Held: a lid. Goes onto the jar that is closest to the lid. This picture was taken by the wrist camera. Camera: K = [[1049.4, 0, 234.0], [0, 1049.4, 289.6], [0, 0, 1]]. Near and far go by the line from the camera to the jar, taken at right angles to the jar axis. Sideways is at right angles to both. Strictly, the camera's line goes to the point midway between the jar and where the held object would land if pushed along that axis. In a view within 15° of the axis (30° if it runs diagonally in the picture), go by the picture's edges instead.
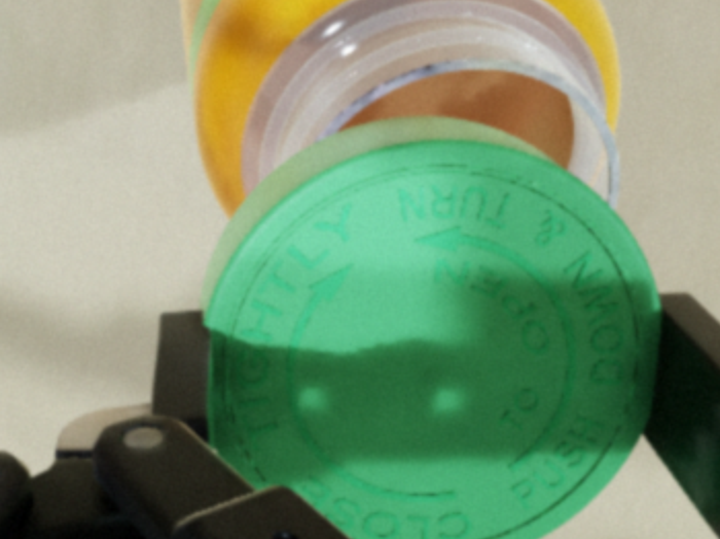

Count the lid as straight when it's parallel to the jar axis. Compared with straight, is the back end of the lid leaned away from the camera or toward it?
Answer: Toward the camera
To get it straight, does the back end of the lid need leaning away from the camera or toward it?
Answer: Away from the camera
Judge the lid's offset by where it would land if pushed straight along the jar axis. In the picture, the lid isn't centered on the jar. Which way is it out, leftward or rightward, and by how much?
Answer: Leftward, 13 mm
